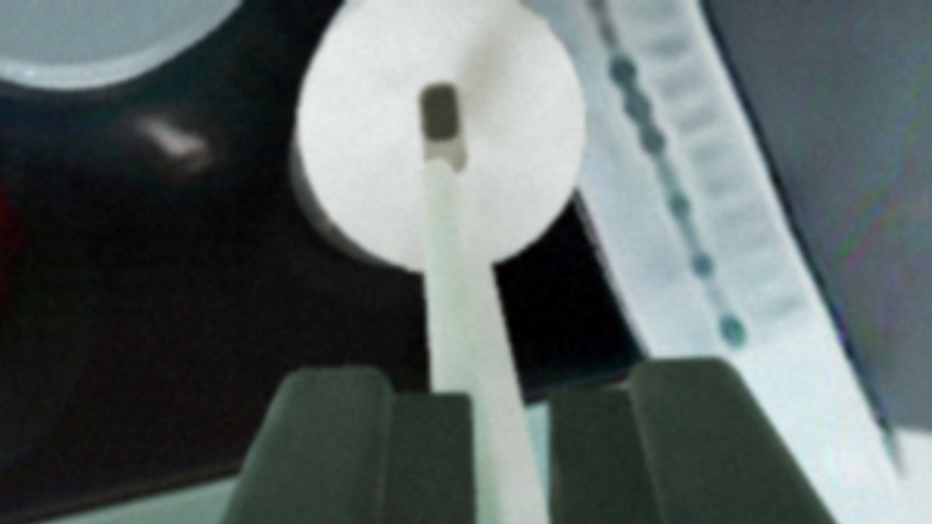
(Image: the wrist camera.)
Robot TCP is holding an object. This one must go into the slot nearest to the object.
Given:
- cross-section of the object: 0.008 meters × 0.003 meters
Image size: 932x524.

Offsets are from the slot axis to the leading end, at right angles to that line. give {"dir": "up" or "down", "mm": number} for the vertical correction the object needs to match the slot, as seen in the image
{"dir": "up", "mm": 3.4}
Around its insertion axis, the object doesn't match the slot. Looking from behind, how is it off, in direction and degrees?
Counter-clockwise by 24°
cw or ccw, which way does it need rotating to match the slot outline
cw
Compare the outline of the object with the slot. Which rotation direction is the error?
Counterclockwise
